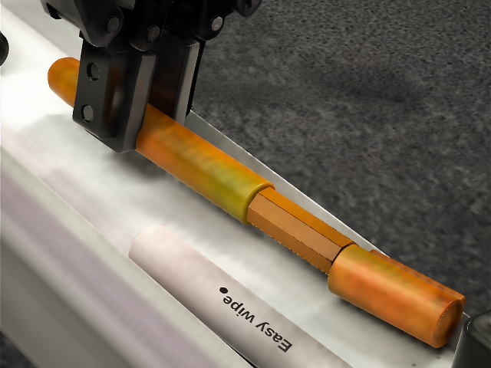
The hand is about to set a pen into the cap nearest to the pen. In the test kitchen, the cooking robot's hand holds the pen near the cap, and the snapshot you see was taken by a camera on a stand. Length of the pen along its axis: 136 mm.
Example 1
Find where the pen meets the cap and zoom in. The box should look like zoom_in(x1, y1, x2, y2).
zoom_in(200, 160, 400, 360)
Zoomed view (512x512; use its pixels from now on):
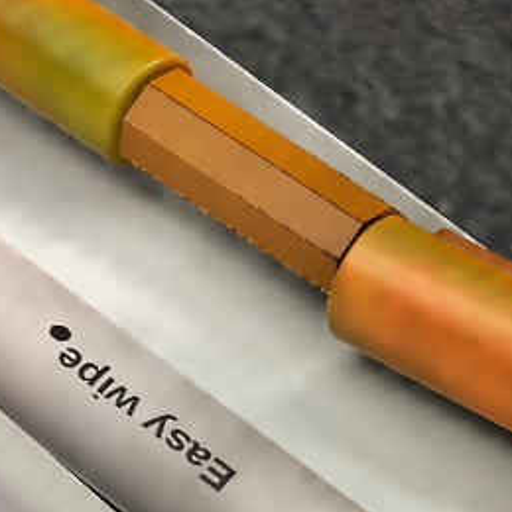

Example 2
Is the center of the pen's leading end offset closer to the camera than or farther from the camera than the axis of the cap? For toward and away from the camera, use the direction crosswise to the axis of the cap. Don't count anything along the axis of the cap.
farther

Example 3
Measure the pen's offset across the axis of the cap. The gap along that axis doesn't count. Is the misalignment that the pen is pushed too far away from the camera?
Yes

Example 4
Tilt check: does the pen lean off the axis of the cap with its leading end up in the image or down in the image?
down

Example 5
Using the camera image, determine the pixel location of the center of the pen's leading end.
(370, 257)

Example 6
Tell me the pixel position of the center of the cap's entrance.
(368, 277)

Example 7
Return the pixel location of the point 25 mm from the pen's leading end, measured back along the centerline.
(218, 157)

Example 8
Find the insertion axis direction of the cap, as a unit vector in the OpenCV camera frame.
[0.76, 0.39, -0.52]

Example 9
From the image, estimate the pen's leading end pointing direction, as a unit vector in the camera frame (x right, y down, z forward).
[0.71, 0.46, -0.53]

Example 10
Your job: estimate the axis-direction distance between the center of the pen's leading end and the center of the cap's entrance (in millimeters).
2.3

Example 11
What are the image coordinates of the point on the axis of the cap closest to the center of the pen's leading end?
(352, 269)

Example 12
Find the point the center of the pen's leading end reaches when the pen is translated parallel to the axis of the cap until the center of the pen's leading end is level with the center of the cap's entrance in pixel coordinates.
(385, 265)

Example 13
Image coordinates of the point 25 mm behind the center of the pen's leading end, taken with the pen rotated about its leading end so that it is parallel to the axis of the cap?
(208, 171)
